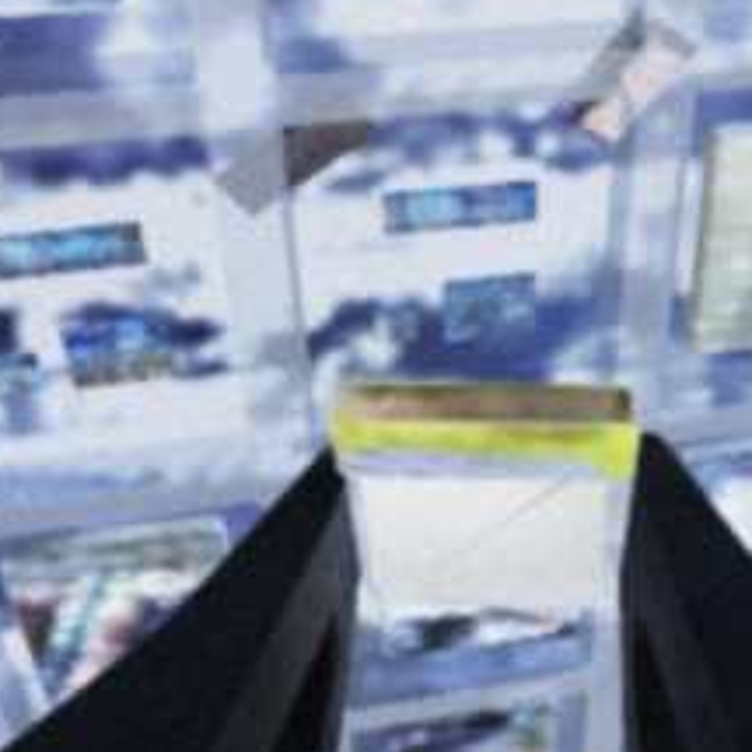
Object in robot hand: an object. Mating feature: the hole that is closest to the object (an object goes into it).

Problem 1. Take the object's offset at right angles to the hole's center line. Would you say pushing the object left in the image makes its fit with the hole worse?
Yes
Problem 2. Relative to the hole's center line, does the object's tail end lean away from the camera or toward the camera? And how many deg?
8° away
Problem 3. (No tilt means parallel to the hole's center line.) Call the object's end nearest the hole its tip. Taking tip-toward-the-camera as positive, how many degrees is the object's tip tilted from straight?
8 degrees
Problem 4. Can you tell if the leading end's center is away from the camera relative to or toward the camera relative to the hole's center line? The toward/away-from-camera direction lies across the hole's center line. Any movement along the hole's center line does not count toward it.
Away
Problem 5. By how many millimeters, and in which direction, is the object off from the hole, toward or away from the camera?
4.8 mm away from the camera
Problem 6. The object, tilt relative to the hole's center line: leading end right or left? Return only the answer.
Right
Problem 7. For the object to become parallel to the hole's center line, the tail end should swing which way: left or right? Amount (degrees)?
14° right
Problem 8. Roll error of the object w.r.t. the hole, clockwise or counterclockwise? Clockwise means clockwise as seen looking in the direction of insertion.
Counterclockwise
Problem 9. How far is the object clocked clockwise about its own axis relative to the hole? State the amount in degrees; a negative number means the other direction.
-3
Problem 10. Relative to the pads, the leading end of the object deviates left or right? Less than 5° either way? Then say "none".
none
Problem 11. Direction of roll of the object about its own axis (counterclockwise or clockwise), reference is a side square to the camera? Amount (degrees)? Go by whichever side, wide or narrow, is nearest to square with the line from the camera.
4° counterclockwise
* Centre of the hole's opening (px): (463, 292)
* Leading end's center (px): (491, 478)
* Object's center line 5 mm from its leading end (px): (489, 526)
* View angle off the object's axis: 59°
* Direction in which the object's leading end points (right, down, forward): [0.02, -0.67, 0.74]
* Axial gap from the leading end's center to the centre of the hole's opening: 21.6 mm
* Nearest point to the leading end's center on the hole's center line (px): (496, 441)
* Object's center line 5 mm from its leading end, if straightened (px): (500, 520)
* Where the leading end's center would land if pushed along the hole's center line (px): (460, 326)
